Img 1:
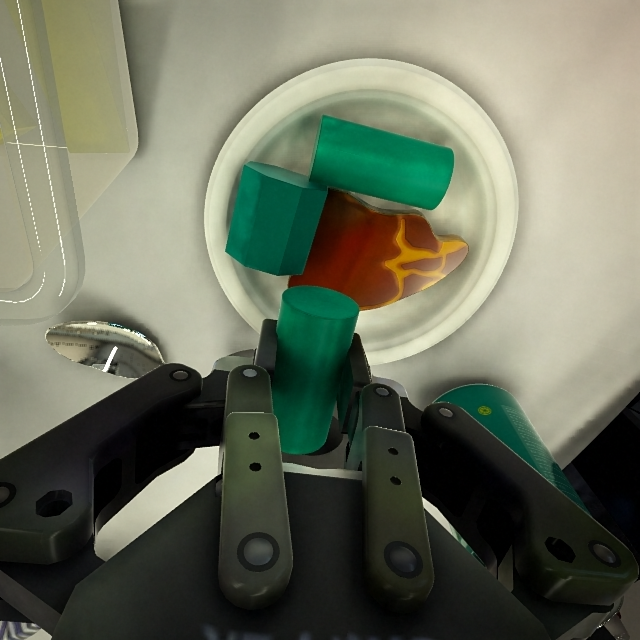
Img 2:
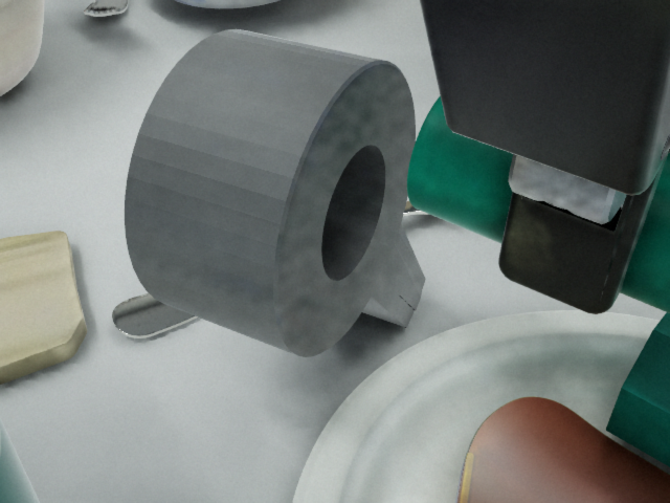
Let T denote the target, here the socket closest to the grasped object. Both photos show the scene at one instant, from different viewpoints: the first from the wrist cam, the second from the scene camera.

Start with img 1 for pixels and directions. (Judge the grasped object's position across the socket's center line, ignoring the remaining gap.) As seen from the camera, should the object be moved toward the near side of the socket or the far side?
far

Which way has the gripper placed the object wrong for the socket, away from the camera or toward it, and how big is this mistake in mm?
Toward the camera, 18 mm.

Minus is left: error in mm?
-7 mm

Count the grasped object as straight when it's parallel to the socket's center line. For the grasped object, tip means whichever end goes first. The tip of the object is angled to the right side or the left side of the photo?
It is angled to the left side.

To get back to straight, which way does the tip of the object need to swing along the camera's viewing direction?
Away from the camera

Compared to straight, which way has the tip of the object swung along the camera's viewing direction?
Toward the camera

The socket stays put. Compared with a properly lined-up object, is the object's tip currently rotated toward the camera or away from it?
The tip is rotated 3° toward the camera.
